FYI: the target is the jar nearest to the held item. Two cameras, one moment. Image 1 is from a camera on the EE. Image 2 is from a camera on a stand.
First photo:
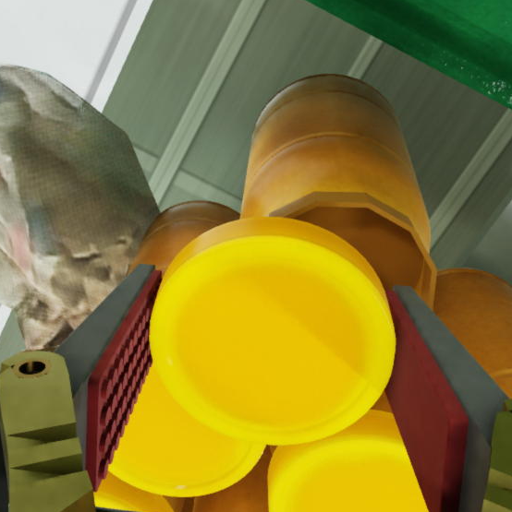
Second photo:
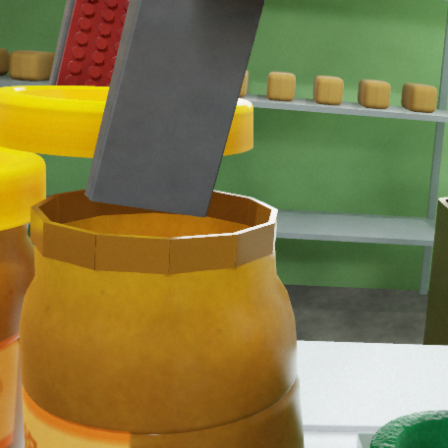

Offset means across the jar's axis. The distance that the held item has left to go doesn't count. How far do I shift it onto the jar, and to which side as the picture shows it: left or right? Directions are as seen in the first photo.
18.3 mm to the right
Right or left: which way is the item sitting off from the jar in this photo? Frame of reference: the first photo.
left
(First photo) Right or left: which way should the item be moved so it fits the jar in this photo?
right
